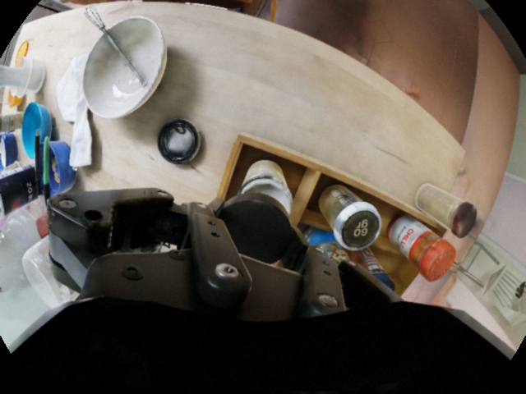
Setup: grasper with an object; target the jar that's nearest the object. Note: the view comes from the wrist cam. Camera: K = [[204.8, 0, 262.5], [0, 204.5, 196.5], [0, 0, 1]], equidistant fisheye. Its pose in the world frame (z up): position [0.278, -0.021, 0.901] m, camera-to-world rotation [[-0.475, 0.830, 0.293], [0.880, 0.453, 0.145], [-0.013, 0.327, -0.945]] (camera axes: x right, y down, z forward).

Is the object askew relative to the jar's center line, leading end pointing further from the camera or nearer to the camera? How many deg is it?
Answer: 1° nearer
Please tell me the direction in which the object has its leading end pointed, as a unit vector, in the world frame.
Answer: [-0.02, 0.00, -1.00]
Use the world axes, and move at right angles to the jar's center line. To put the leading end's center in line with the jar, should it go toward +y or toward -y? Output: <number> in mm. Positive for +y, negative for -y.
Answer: 5.7
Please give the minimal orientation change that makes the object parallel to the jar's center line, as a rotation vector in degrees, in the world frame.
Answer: [0, -1, 0]
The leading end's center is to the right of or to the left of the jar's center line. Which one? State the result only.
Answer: left
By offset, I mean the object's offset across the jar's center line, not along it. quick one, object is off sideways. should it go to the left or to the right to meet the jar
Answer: to the right
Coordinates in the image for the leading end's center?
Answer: [253, 227]
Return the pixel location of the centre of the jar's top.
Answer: [264, 208]
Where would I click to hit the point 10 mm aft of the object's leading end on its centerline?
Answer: [252, 235]
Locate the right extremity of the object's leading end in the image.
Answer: [291, 230]
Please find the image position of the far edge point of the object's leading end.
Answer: [251, 257]
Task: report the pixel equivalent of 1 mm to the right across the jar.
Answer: 1.2
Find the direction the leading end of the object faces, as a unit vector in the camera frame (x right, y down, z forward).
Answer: [0.02, -0.34, 0.94]
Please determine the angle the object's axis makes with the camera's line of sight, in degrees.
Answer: 29
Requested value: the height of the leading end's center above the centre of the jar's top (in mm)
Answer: 33.4
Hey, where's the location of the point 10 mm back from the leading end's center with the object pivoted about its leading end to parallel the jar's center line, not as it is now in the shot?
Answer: [252, 235]
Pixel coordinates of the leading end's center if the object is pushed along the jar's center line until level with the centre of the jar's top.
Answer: [255, 208]
